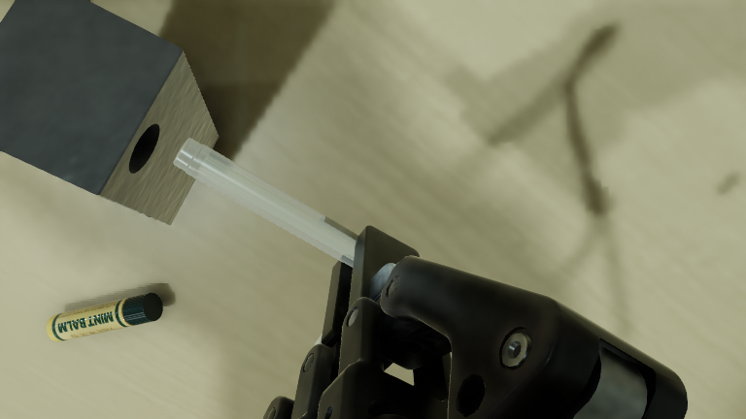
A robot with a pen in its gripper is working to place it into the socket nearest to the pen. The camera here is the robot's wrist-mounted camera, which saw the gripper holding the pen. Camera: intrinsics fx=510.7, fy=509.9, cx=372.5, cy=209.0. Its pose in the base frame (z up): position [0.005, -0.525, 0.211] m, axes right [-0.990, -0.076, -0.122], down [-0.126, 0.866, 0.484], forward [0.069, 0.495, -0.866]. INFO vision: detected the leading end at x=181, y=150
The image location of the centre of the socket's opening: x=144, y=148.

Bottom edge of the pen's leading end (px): x=172, y=164
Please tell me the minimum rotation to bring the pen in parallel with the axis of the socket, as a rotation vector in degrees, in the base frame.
[2, 4, 8]
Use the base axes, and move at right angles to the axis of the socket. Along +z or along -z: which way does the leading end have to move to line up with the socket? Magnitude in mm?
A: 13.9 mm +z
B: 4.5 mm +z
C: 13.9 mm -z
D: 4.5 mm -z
B
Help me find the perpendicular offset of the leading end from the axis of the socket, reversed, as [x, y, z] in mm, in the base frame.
[0.7, 1.9, 4.5]
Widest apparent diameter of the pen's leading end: 32 px
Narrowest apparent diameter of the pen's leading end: 3 px
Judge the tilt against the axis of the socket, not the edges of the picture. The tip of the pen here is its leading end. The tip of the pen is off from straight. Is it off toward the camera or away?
toward
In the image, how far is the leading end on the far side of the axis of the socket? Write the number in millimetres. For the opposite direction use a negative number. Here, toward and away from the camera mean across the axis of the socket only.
2.6
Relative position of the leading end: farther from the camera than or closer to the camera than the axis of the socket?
Farther
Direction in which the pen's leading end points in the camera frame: [-0.82, -0.50, -0.26]
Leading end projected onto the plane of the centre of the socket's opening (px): x=153, y=137
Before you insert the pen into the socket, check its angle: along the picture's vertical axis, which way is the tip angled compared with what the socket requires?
Up
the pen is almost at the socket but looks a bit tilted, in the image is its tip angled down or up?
its tip is angled up.
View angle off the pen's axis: 84°
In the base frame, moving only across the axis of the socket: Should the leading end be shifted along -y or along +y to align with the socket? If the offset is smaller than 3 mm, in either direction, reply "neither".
neither
